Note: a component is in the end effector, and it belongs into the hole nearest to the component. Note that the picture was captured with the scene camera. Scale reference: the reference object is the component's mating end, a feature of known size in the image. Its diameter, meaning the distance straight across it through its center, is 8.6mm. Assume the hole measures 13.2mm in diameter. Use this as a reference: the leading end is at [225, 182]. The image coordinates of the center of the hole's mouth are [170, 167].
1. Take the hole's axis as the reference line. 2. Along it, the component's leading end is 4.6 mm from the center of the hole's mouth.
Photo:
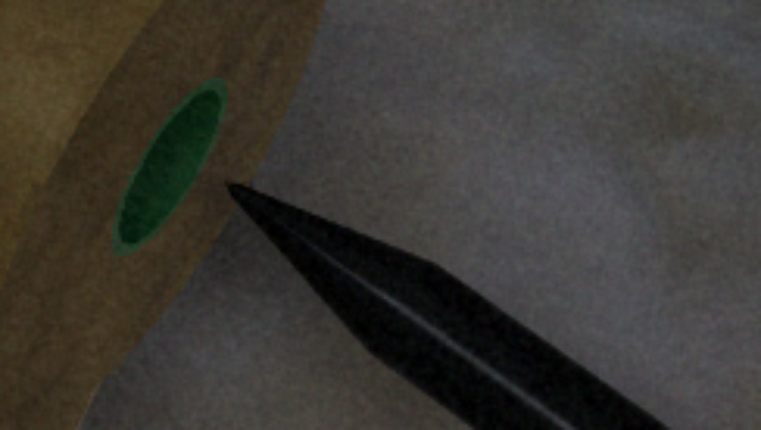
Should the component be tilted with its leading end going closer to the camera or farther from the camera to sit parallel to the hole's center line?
Farther

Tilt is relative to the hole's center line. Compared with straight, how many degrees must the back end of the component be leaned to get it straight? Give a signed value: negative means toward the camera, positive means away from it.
-10°

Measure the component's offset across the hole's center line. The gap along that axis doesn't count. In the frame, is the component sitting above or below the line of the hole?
Above

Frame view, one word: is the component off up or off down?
up

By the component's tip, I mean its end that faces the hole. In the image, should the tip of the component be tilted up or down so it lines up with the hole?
down

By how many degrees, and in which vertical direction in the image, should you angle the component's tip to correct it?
5° down
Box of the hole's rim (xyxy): [118, 89, 220, 244]
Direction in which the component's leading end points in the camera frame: [-0.81, -0.58, -0.04]
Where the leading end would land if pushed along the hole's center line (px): [173, 153]
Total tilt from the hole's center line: 12°
